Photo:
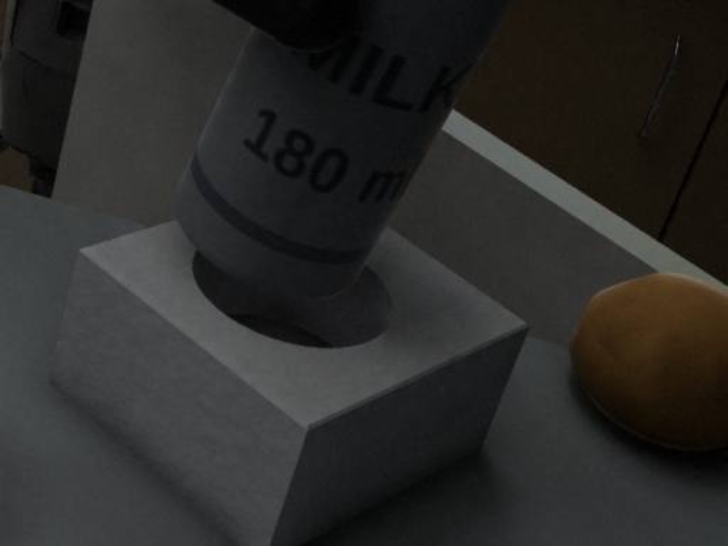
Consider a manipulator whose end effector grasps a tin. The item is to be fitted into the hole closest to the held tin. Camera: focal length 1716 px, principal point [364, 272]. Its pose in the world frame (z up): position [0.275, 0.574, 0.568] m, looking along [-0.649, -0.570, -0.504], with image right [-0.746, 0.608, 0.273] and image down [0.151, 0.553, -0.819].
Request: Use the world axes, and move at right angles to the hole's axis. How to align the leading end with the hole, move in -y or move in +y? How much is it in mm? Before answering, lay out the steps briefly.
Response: Move right ≈ 9.7 mm, along [-0.70, 0.71, 0.00]
Move away from the camera ≈ -10.7 mm, along [-0.71, -0.70, 0.00]
y: 9.7 × 0.71 + -10.7 × -0.7 = 14.4 mm
Answer: +y, 14.4 mm
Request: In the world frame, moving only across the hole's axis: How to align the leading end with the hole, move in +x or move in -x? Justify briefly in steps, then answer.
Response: Move right ≈ 9.7 mm, along [-0.70, 0.71, 0.00]
Move away from the camera ≈ -10.7 mm, along [-0.71, -0.70, 0.00]
x: 9.7 × -0.7 + -10.7 × -0.71 = 0.8 mm
Answer: +x
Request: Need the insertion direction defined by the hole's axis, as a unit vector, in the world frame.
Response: [0.00, 0.00, -1.00]
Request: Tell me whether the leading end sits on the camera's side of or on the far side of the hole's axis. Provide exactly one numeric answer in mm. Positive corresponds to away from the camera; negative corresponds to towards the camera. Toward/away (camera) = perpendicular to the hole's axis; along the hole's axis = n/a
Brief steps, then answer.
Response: Leading end at [266, 236], hole at [293, 285]
Gap along the axis ≈ 4.4 mm
Pushed straight in, it lands at [261, 251]
Its miss has a component of 23.2 px away from the camera
Scale that way ≈ 2.18 px/mm
Offset = 23.2 / 2.18 = 10.6 mm
Answer: +10.6
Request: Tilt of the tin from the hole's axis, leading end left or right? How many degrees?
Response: Left, 9°
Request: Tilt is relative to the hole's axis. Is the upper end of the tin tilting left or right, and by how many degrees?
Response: Right, 9 degrees
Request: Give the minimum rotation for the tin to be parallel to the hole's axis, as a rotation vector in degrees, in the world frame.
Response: [7, 6, 0]
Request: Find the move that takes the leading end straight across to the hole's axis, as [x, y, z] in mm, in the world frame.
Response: [0.8, 14.4, 0.0]
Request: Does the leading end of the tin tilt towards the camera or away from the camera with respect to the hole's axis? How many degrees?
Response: Away, 1°
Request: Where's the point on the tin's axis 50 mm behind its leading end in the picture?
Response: [354, 65]
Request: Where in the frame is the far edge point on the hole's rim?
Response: [307, 235]
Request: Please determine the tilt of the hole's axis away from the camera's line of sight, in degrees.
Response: 59°
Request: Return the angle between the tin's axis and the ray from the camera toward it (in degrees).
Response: 59°
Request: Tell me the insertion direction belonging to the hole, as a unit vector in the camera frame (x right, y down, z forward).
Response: [-0.27, 0.82, 0.50]
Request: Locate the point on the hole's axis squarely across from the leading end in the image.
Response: [298, 269]
